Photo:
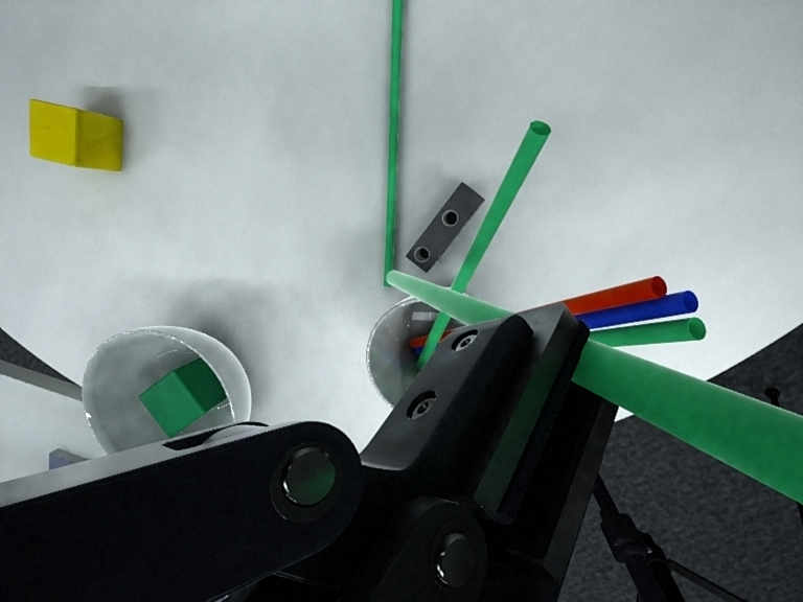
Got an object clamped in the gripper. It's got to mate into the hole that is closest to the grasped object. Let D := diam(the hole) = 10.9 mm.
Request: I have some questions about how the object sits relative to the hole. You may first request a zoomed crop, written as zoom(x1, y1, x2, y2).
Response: zoom(340, 210, 450, 320)
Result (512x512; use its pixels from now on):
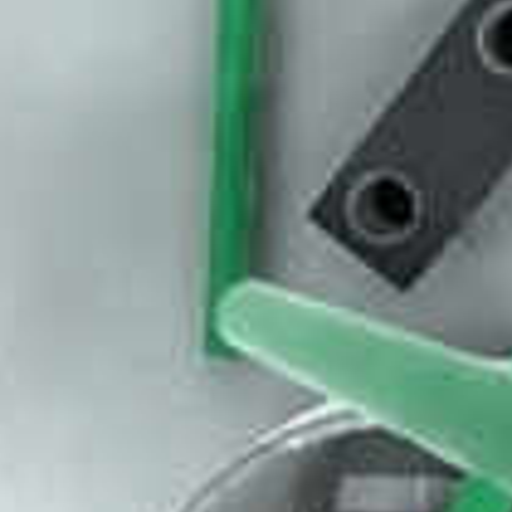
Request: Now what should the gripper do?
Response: Tilt the object's back end 25.1 degrees left and 3.0 degrees down in the image, pivoting on its leading end. Shift the object 2.0 mm left. Then guide it straight in.
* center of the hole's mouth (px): [383, 208]
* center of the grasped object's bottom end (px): [249, 314]
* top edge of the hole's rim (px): [384, 175]
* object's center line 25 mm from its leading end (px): [303, 338]
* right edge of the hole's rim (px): [415, 209]
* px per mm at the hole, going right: 5.9
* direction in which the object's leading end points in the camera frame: [-0.24, -0.15, 0.96]
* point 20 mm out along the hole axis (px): [364, 220]
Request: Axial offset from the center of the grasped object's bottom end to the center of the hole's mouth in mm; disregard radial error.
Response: Hard to tell when looking along the axis: probably 91 to 125 mm. A side view would help.
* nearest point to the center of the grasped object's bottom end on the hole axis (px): [232, 305]
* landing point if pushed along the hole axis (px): [395, 214]
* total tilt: 25.3 degrees
